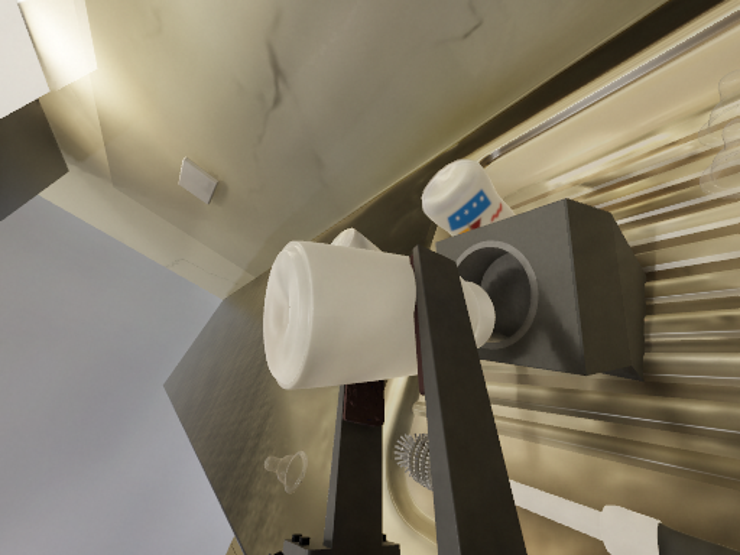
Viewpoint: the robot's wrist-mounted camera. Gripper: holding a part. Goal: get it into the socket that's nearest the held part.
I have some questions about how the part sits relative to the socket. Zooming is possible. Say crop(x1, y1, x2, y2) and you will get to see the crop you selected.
crop(200, 100, 610, 510)
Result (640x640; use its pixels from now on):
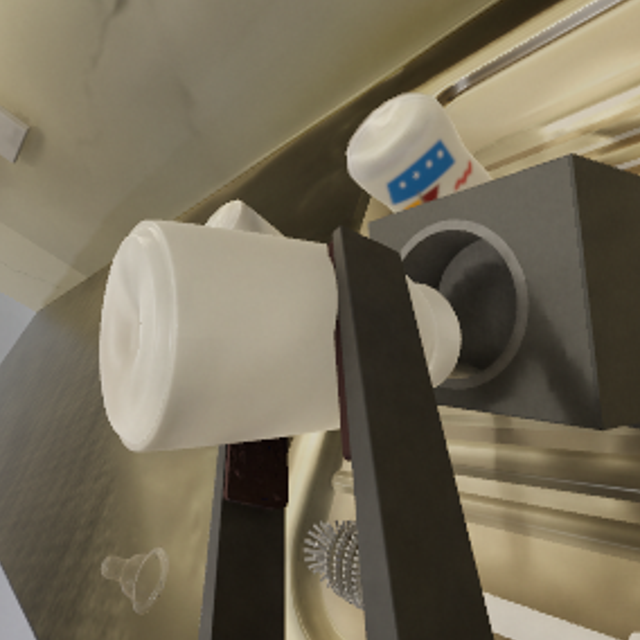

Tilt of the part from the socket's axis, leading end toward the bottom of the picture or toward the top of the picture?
Down

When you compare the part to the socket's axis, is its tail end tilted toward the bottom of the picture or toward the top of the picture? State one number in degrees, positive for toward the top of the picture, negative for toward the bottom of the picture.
2

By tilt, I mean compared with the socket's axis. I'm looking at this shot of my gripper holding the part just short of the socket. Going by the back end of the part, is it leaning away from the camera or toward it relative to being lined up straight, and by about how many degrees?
Toward the camera, 4°
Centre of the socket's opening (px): [445, 303]
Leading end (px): [414, 336]
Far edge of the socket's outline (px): [391, 305]
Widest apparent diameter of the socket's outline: 149 px
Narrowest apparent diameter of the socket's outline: 125 px
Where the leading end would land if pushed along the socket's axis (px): [447, 335]
